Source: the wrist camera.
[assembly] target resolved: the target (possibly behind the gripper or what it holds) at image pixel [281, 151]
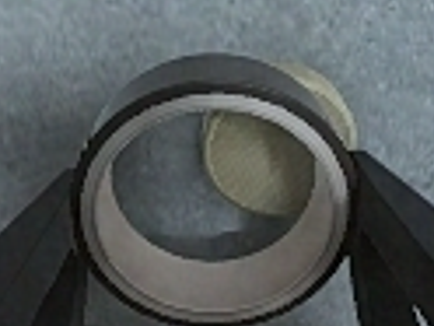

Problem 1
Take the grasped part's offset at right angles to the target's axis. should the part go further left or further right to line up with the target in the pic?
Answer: further right
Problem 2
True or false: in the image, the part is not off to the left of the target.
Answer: False
